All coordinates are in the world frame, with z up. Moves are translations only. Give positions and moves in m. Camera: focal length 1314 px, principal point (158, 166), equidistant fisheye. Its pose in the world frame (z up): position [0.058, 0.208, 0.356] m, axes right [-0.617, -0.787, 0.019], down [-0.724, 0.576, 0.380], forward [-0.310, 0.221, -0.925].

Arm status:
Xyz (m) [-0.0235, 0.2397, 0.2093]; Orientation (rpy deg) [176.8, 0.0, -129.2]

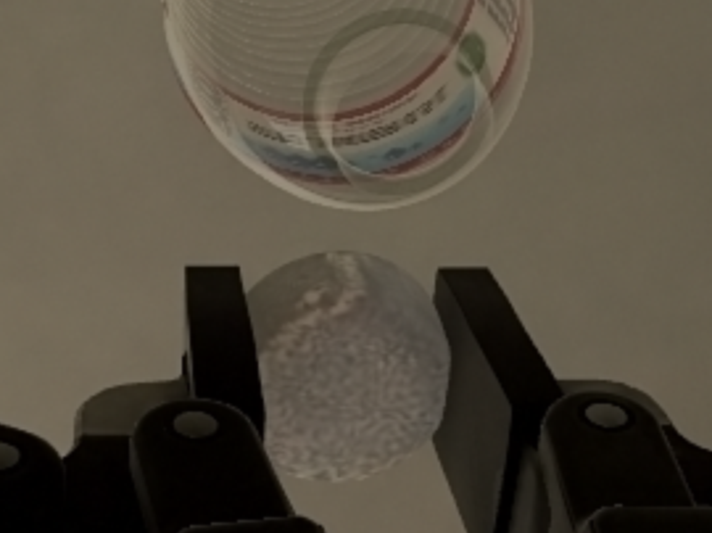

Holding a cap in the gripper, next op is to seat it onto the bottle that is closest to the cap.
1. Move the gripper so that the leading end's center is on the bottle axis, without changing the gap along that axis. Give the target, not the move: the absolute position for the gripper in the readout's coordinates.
[-0.0127, 0.2157, 0.2093]
